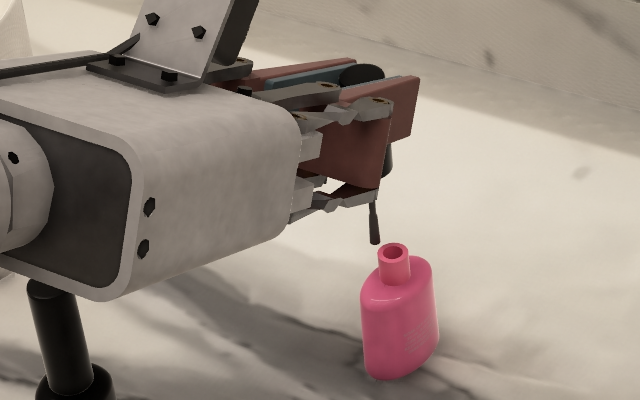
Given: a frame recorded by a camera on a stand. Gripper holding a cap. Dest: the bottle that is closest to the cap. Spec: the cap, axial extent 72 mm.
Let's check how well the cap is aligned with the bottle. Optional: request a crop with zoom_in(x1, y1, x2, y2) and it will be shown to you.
zoom_in(310, 190, 420, 300)
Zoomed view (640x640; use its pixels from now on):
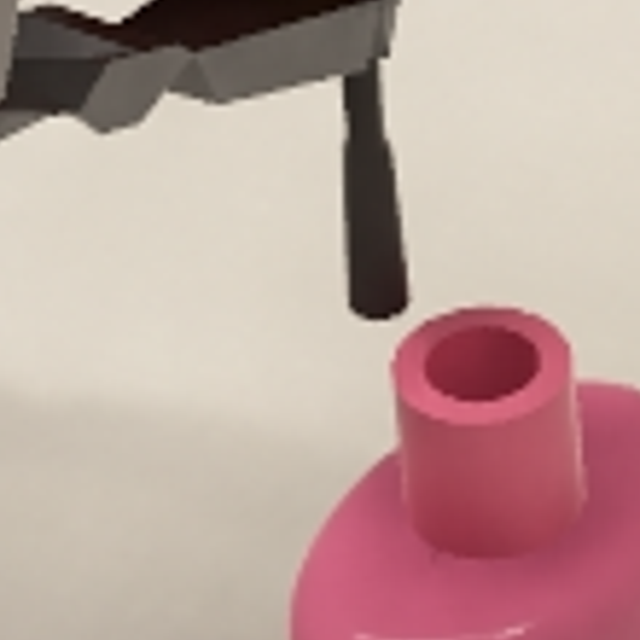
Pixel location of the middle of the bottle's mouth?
(481, 364)
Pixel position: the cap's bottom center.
(379, 300)
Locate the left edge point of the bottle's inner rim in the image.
(422, 370)
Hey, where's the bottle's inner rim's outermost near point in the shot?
(485, 402)
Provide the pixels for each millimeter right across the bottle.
16.4
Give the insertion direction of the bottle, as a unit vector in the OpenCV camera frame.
[0.10, 0.78, 0.62]
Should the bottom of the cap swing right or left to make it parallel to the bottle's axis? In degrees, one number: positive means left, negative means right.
-1
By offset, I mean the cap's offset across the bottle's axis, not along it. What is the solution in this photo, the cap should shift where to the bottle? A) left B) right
B
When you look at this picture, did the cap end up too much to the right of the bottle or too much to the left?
left
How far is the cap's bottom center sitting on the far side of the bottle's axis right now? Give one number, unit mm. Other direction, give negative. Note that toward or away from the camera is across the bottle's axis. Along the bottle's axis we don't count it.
6
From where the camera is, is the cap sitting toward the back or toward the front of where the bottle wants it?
back
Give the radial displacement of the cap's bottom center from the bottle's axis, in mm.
8 mm
